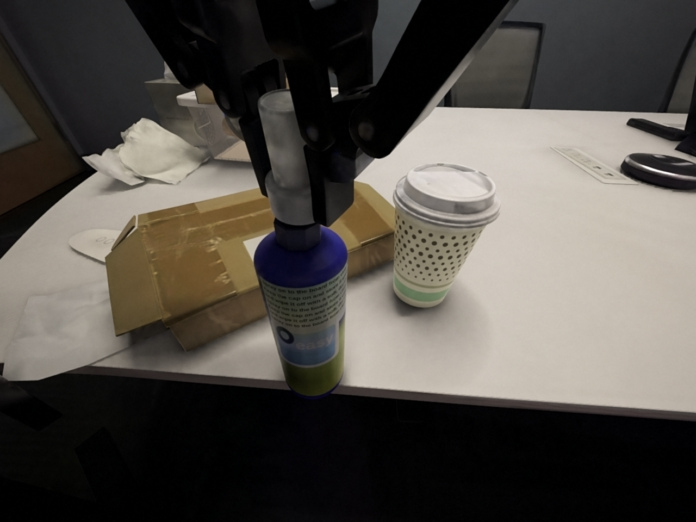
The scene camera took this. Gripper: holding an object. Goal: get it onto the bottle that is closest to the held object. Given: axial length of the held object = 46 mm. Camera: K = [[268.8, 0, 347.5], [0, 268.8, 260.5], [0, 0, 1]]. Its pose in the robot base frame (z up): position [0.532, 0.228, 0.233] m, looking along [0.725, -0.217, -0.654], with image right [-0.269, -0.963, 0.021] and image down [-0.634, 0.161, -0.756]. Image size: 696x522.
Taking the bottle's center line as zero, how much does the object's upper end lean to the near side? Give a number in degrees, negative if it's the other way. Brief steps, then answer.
If it were straight, the object would be seen about 61° from end-on
It's seen about 50° from end-on
Its upper end leans 61 - 50 = 11° to the near side, so its lower end points to the far side
Answer: +11
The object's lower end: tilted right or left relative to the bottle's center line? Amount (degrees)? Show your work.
Lower end at (302, 204)
30 mm back along its center line: (292, 143)
If it were straight, that would be at (295, 136)
The difference has a component of 3.7 px left
At about 2.59 px/mm, that's 3.7 / 2.59 = 1.4 mm
Its upper end leans asin(1.4 / 30) = 3° that way, so its lower end points right
Answer: 3° right
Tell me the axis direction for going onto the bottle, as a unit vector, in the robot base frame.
[0.00, 0.00, -1.00]
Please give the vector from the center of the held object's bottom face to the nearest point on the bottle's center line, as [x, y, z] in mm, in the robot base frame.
[1.1, 2.8, 0.0]
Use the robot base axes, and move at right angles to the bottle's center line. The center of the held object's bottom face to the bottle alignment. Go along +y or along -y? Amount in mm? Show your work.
Move right ≈ -2.9 mm, along [-0.08, -1.00, 0.00]
Move to the far side ≈ 0.9 mm, along [1.00, -0.08, 0.00]
y: -2.9 × -1.0 + 0.9 × -0.08 = 2.8 mm
Answer: 2.8 mm +y
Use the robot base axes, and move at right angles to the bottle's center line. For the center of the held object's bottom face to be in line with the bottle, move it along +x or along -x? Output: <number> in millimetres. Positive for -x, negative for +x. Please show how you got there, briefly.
Move right ≈ -2.9 mm, along [-0.08, -1.00, 0.00]
Move to the far side ≈ 0.9 mm, along [1.00, -0.08, 0.00]
x: -2.9 × -0.08 + 0.9 × 1.0 = 1.1 mm
Answer: -1.1
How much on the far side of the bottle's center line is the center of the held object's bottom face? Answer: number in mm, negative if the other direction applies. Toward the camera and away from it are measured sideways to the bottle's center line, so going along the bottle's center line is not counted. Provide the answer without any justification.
-0.9
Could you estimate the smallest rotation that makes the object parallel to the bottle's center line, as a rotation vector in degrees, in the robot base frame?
[4, 11, 0]
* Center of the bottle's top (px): (297, 217)
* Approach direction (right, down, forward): [-0.02, 0.76, 0.65]
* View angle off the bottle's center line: 59°
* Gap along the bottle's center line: 7.6 mm
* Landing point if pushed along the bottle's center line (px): (303, 218)
